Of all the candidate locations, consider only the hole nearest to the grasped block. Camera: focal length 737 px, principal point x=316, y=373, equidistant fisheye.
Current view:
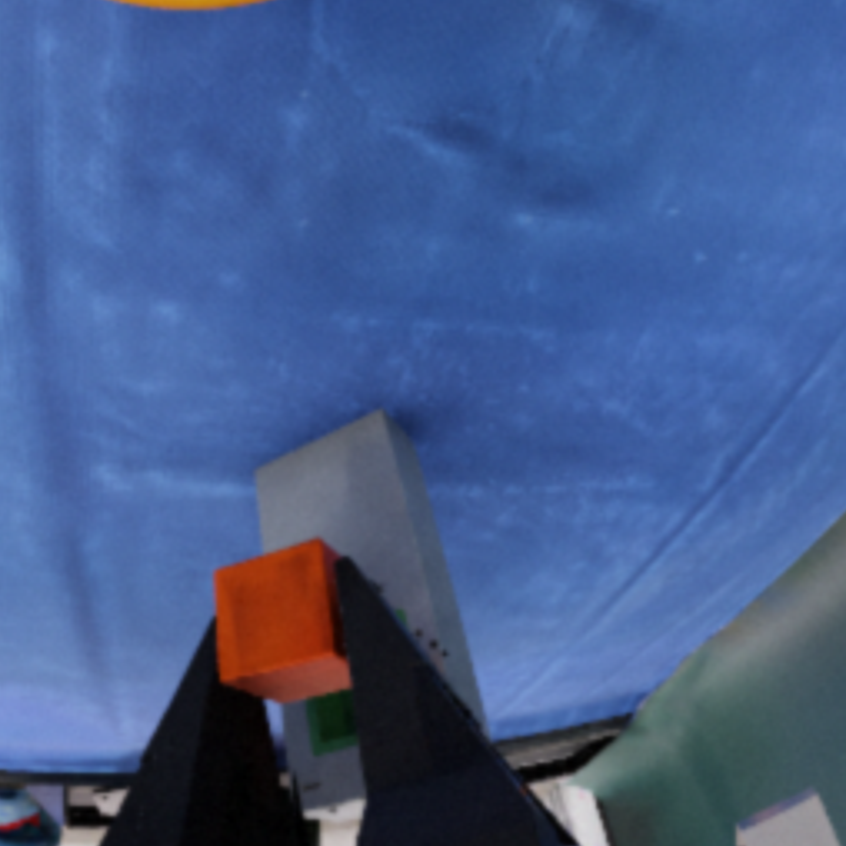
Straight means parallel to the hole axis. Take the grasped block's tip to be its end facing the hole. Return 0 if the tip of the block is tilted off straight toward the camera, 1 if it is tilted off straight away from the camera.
1
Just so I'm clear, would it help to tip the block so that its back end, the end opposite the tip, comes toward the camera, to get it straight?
No
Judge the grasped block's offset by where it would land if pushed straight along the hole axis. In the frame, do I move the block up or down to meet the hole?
down
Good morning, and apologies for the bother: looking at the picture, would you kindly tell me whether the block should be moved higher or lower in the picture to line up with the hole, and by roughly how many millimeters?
Lower, by 5.3 mm
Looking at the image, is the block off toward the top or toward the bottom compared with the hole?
It's off toward the top of the image.
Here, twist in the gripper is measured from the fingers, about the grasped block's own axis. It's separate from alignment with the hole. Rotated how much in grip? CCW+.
-5°
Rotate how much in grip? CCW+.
+5°
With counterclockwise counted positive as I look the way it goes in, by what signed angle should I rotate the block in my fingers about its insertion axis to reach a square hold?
5°
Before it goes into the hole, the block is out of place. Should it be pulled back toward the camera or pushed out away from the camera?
Pushed out
